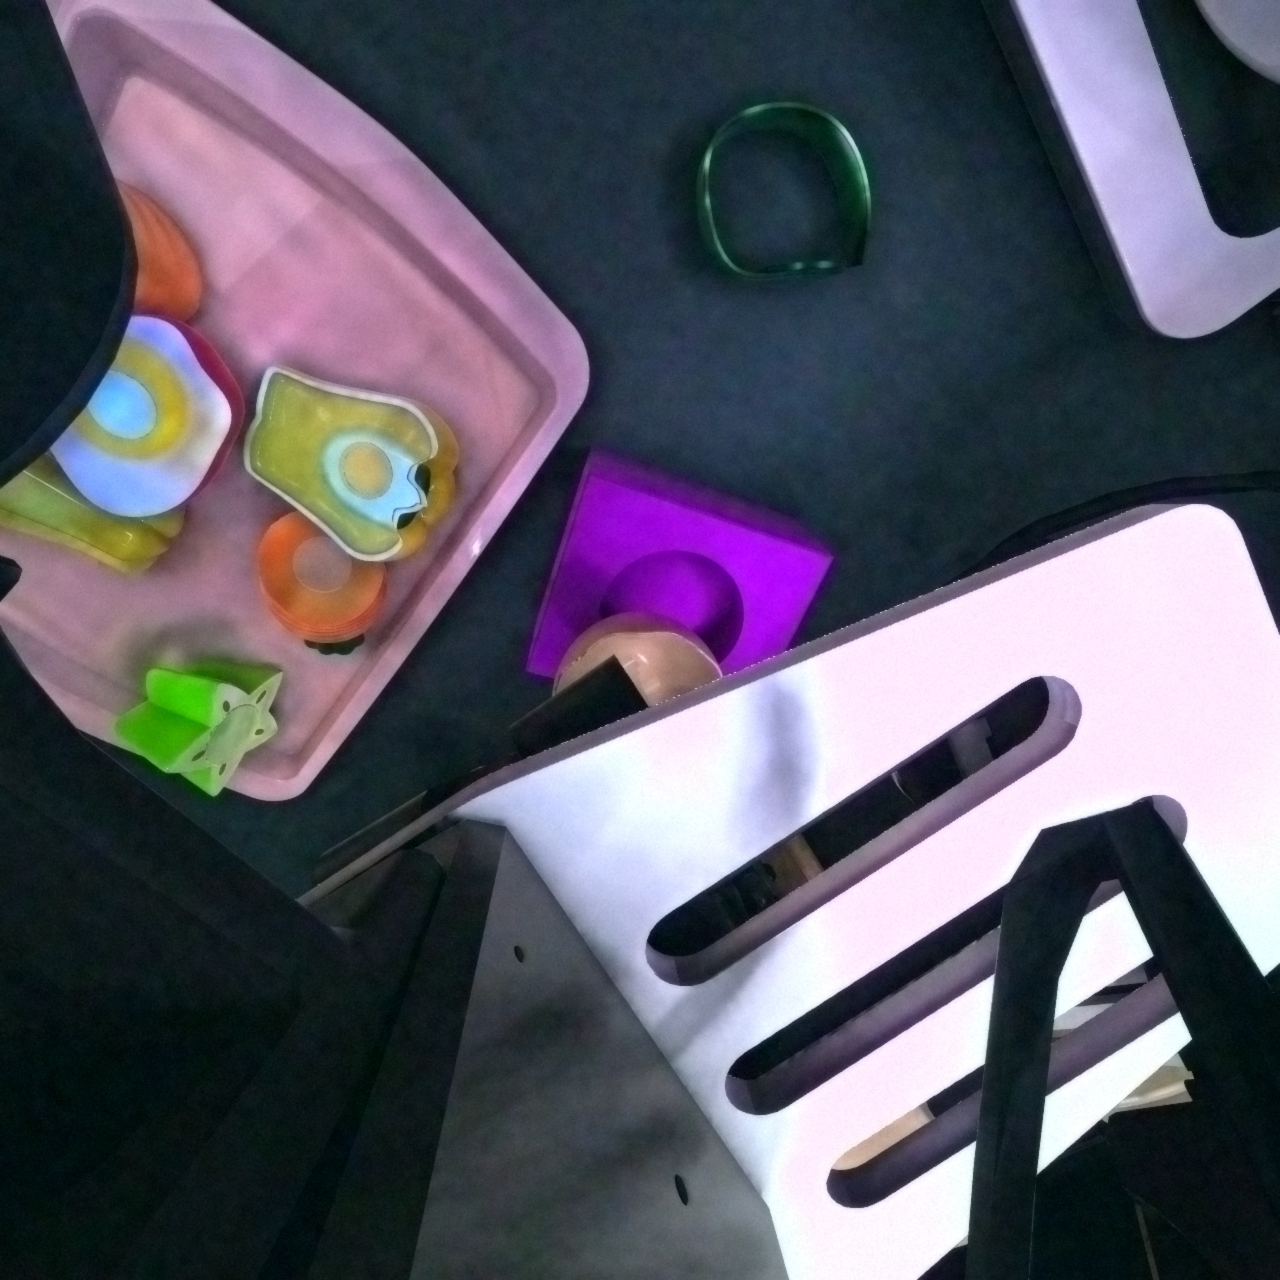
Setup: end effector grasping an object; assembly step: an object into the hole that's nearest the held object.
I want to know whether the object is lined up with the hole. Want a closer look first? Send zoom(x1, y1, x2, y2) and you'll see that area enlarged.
zoom(450, 430, 810, 790)
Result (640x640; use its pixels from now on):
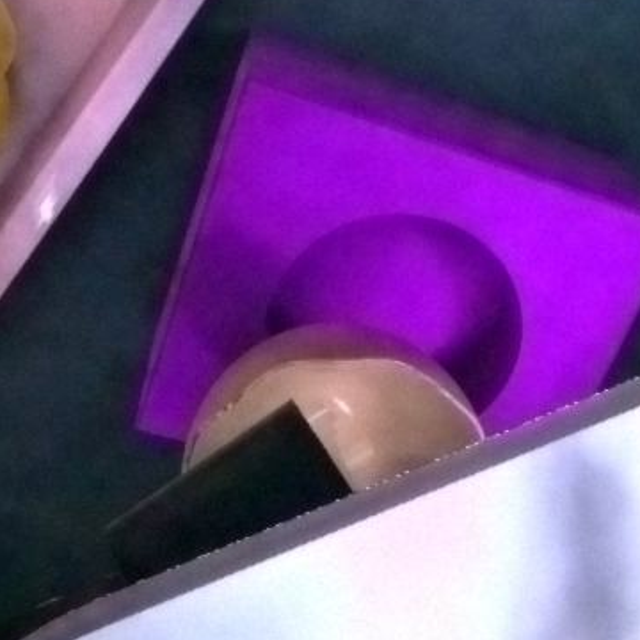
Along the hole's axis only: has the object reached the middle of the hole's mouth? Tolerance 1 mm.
No
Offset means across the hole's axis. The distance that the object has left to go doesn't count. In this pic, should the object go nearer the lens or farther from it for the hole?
Nearer
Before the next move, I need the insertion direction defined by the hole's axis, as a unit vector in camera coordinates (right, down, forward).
[-0.05, -0.45, 0.89]
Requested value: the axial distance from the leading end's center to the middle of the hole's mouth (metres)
0.010
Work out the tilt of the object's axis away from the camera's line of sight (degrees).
30
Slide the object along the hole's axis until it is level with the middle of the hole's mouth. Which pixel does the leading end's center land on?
(322, 368)
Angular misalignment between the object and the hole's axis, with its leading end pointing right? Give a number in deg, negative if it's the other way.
-1
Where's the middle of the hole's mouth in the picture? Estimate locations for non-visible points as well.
(393, 337)
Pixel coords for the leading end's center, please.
(324, 396)
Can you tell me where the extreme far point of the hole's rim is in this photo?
(408, 447)
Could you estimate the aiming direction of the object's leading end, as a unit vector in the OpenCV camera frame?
[-0.08, -0.47, 0.88]
